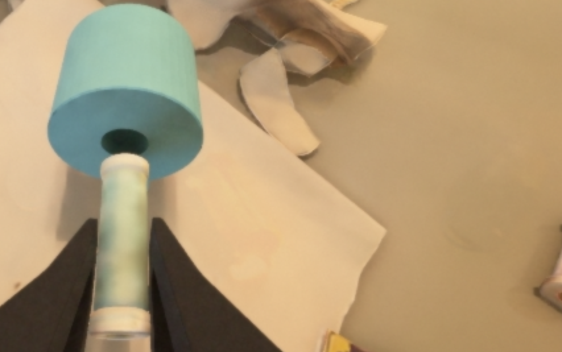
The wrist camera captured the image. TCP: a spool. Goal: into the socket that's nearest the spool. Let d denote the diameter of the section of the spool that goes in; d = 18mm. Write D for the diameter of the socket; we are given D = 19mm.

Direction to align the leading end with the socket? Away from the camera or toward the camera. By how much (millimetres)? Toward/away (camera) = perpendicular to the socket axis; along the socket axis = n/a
0.3 mm away
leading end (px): x=125, y=165
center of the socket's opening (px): x=124, y=143
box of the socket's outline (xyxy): [100, 128, 148, 157]
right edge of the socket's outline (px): x=148, y=145
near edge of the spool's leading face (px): x=125, y=151
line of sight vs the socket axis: 53.5°
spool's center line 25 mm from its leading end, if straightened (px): x=121, y=227
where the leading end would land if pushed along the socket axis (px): x=126, y=143
